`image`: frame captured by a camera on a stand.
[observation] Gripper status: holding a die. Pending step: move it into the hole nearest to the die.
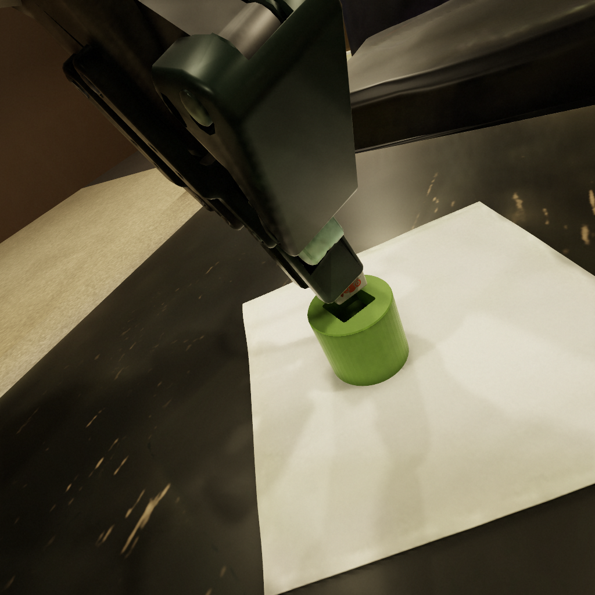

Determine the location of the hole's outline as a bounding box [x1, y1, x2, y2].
[321, 283, 376, 323]

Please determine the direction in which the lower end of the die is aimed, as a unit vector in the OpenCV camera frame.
[0.38, 0.73, 0.57]

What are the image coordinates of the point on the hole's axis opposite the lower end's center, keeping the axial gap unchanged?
(346, 297)

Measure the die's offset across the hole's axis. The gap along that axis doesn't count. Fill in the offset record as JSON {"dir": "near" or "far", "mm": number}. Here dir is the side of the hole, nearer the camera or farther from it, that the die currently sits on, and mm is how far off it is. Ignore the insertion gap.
{"dir": "far", "mm": 7}

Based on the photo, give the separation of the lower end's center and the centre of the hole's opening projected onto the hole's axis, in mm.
3

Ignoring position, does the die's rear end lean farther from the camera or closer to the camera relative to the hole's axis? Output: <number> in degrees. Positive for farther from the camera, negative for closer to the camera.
0

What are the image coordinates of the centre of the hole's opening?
(348, 302)

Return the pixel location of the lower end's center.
(343, 288)

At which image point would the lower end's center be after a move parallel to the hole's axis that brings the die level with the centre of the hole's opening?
(345, 293)
